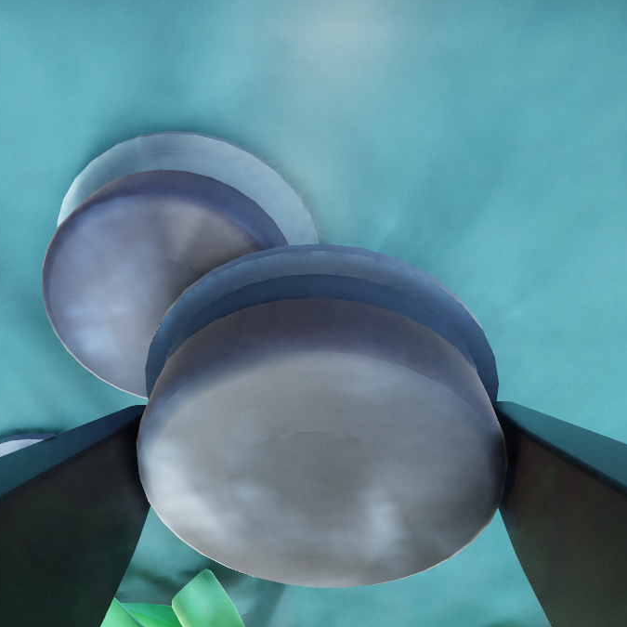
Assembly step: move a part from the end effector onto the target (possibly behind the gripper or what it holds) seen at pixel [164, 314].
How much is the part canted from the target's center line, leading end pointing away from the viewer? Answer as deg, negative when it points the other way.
-2
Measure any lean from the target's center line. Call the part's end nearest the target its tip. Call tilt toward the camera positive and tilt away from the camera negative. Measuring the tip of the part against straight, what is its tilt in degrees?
+2°
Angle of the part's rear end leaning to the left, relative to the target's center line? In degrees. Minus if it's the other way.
1
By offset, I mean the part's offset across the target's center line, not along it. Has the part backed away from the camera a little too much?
Yes
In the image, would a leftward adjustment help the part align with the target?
Yes
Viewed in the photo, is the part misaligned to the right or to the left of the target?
Right
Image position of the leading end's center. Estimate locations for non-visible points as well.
[317, 388]
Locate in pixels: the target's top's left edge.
[37, 290]
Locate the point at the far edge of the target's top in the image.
[154, 405]
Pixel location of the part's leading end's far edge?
[284, 491]
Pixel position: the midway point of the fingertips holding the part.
[327, 423]
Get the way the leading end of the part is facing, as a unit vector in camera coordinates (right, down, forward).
[0.07, -0.46, 0.89]
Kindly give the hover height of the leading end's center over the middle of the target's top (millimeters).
8.7 mm
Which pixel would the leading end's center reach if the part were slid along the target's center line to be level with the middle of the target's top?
[316, 352]
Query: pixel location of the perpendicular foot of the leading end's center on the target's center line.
[150, 346]
